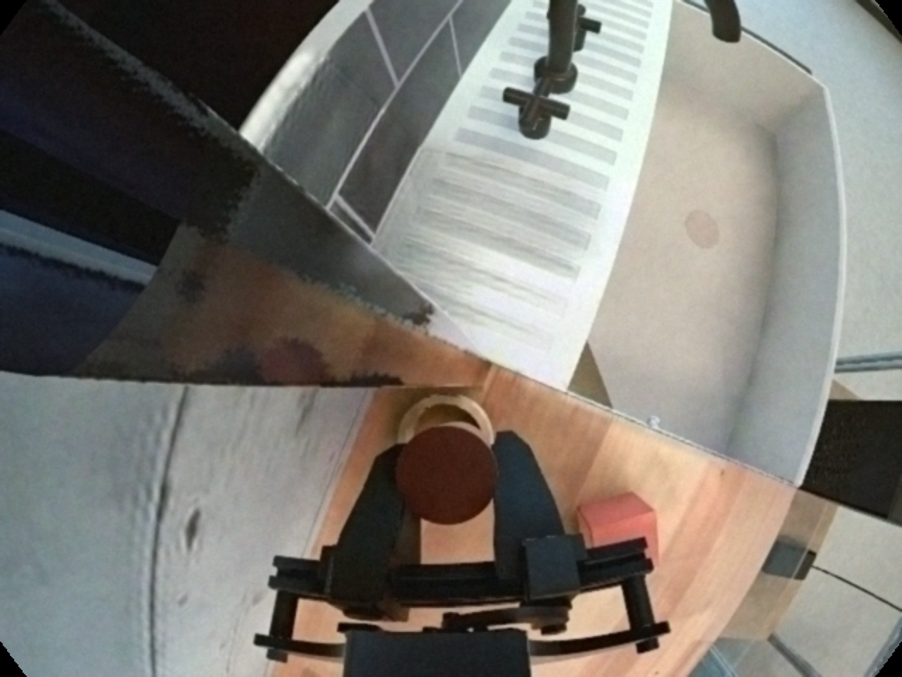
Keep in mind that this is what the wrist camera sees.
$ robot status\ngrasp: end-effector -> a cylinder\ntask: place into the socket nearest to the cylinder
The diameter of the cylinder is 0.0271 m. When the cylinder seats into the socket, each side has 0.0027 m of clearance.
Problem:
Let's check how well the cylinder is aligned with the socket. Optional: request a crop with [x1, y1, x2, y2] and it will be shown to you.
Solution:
[370, 370, 540, 540]
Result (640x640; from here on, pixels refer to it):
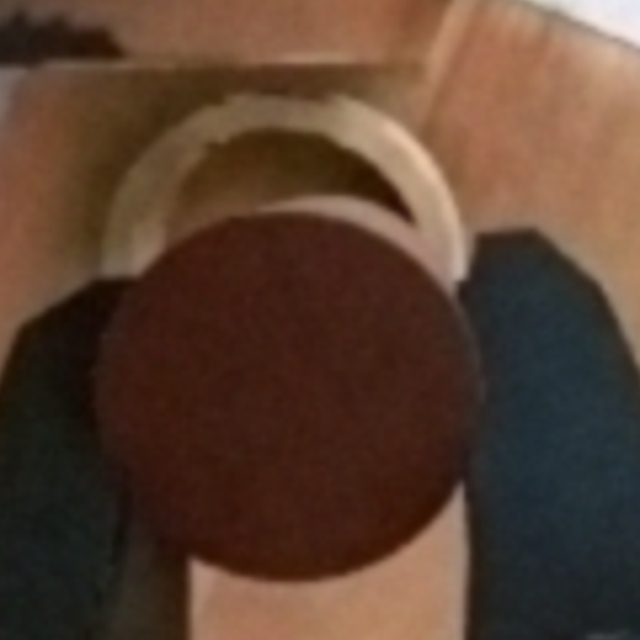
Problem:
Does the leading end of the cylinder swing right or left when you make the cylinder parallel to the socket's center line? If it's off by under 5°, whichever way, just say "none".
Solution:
none
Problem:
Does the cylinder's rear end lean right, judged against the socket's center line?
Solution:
yes
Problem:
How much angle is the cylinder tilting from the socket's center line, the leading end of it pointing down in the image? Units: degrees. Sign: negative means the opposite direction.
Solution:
5.6
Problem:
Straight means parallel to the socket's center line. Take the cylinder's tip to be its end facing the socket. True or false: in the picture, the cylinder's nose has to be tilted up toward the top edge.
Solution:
True
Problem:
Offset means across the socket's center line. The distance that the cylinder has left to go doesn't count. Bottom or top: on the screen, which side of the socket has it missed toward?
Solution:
bottom
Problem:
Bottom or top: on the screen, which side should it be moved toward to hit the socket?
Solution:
top
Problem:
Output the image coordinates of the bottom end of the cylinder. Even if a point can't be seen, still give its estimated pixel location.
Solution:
(327, 322)
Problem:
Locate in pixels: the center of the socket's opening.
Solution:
(275, 273)
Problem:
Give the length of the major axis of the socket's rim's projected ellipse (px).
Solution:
293 px
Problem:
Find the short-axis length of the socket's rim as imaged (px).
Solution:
280 px
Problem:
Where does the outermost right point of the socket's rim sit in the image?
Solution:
(424, 276)
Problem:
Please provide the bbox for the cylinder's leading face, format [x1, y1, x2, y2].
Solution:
[198, 195, 457, 447]
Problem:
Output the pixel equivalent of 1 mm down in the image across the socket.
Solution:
8.7
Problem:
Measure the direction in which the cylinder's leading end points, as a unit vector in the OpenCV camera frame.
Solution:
[0.07, 0.20, 0.98]
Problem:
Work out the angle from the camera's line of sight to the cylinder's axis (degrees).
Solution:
7.1°
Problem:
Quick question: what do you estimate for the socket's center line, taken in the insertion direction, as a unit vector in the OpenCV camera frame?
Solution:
[0.13, 0.10, 0.99]
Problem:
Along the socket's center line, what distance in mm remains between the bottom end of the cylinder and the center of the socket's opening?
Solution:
Can't tell exactly when looking along the axis: roughly 5 to 22 mm. A look from the side would settle it.
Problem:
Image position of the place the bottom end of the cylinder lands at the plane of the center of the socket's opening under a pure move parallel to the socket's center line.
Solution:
(337, 305)
